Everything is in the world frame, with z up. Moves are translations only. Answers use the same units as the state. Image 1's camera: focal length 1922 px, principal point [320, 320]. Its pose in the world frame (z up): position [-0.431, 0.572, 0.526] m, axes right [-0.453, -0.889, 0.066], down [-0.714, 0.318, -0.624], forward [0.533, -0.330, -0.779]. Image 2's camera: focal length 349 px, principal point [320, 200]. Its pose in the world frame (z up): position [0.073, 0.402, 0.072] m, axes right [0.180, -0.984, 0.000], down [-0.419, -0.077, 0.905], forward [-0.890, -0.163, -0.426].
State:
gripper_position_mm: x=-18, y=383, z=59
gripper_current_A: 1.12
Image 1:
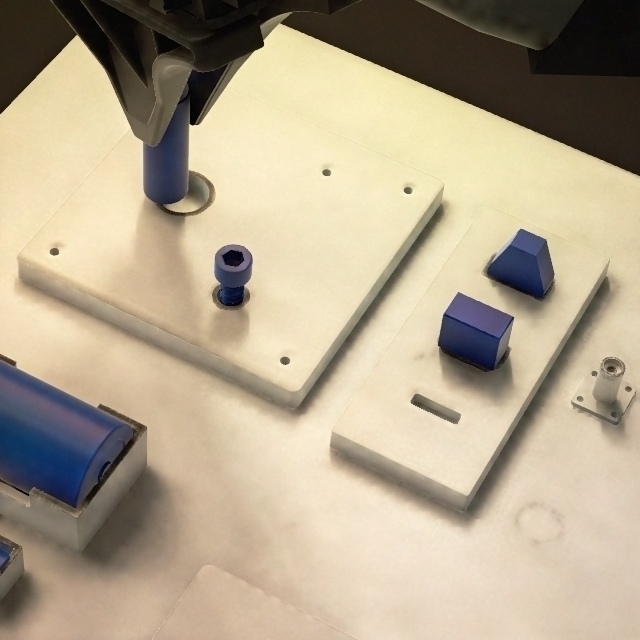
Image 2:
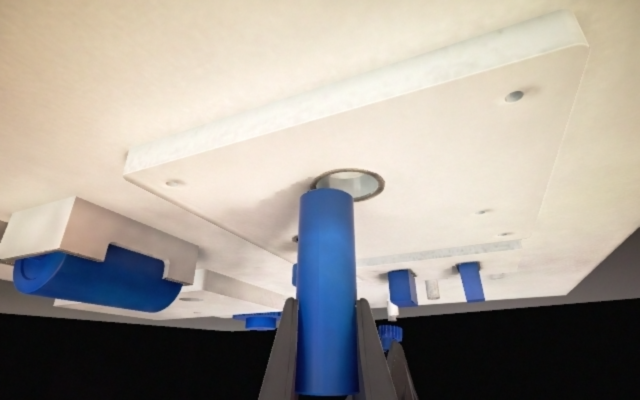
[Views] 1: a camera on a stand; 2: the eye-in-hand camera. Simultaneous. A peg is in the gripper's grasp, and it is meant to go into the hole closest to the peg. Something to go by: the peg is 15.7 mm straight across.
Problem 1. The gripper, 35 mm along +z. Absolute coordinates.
x=-18, y=383, z=94
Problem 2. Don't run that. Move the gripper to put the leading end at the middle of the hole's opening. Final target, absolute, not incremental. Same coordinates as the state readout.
x=-18, y=377, z=54
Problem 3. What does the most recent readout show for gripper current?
1.12 A
